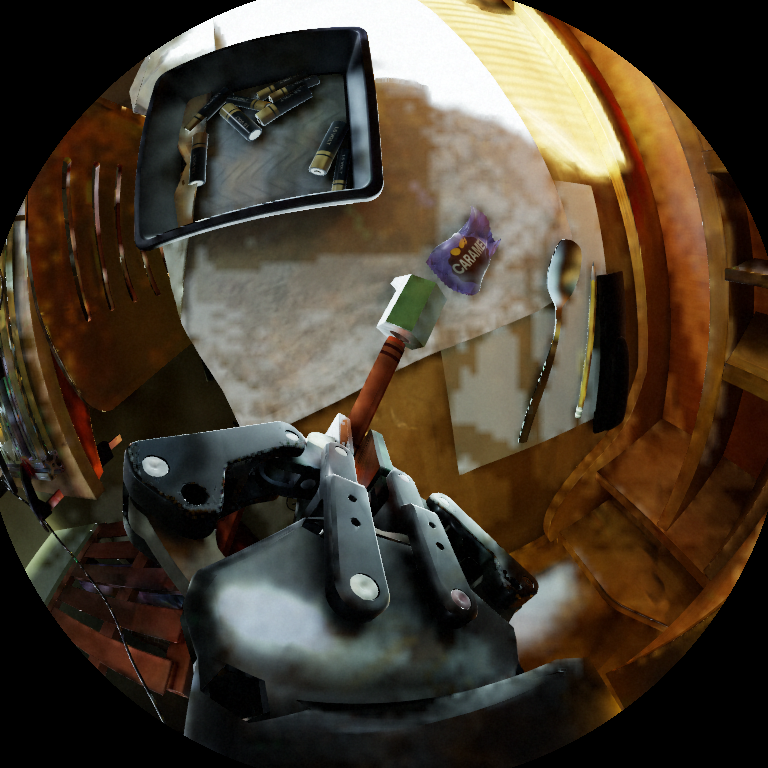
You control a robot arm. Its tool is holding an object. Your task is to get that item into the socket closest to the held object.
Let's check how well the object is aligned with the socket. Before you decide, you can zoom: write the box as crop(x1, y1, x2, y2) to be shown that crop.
crop(330, 290, 450, 410)
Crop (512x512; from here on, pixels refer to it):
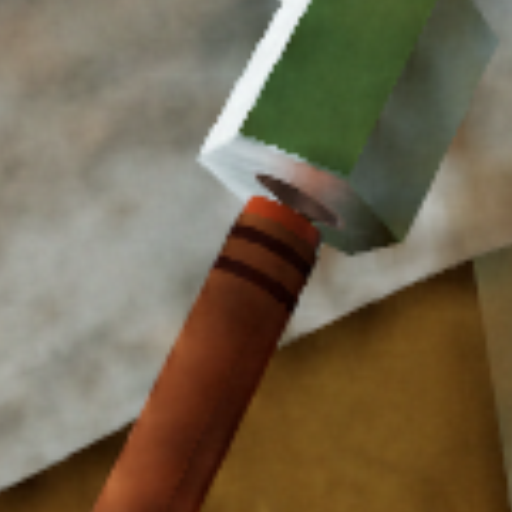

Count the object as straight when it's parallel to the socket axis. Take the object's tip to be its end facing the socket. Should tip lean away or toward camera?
toward

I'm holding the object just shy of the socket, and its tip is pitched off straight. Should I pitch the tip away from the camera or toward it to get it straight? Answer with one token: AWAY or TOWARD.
TOWARD

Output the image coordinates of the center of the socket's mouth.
(298, 199)

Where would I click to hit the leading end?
(288, 216)

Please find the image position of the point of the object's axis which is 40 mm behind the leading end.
(158, 486)

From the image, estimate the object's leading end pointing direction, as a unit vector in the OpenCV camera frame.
[0.42, -0.88, 0.22]

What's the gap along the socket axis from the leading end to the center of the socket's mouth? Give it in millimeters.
2.1 mm

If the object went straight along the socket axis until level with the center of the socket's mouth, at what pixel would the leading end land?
(295, 202)

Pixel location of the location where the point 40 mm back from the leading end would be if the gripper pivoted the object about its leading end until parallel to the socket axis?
(150, 485)

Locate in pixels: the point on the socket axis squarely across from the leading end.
(291, 213)

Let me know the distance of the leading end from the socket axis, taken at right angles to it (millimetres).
1.6 mm
